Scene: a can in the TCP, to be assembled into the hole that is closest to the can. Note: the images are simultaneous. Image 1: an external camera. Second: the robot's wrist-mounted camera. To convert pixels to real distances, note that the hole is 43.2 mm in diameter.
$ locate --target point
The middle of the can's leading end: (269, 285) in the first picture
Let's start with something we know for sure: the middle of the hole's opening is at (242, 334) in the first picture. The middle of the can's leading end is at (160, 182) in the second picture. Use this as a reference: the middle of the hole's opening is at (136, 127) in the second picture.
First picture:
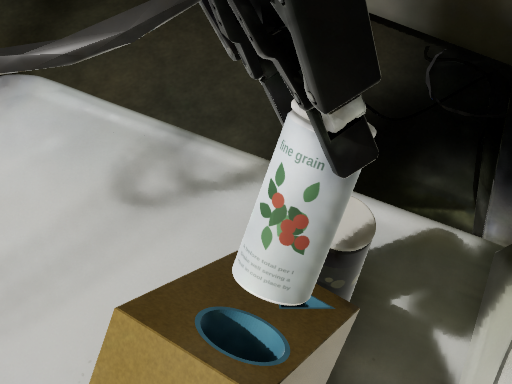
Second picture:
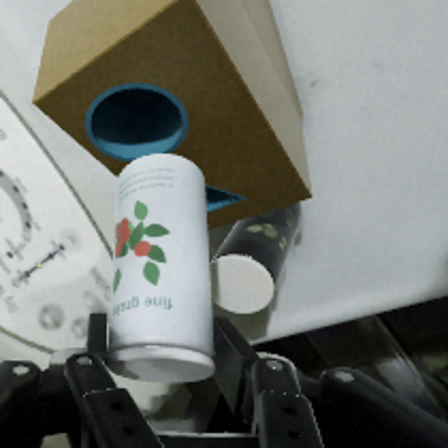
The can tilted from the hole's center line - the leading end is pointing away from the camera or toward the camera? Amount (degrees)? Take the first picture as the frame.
toward, 0.3°

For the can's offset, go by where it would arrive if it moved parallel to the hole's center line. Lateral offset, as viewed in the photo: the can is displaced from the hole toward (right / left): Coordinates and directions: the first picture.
Right

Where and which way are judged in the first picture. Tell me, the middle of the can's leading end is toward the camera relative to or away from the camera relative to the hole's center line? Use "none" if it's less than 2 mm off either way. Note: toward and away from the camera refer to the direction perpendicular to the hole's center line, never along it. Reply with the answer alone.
away

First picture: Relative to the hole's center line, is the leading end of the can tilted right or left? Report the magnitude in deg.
right, 0.4°
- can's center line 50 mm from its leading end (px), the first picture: (305, 195)
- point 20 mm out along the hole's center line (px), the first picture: (257, 299)
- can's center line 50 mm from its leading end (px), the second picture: (158, 275)
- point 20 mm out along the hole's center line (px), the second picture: (133, 160)
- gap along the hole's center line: 21.3 mm
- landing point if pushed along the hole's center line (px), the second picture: (161, 147)
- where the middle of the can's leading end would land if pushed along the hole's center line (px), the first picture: (255, 320)
